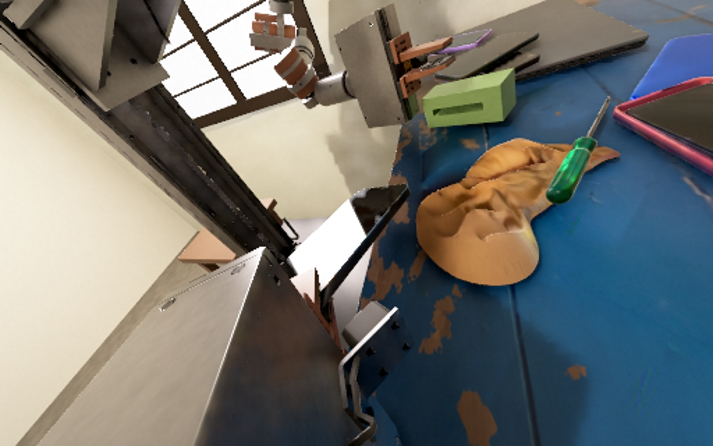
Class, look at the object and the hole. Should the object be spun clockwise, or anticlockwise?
clockwise
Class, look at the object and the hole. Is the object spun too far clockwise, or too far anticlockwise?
anticlockwise
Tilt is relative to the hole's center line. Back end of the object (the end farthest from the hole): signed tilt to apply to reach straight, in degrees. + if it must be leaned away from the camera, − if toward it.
15°
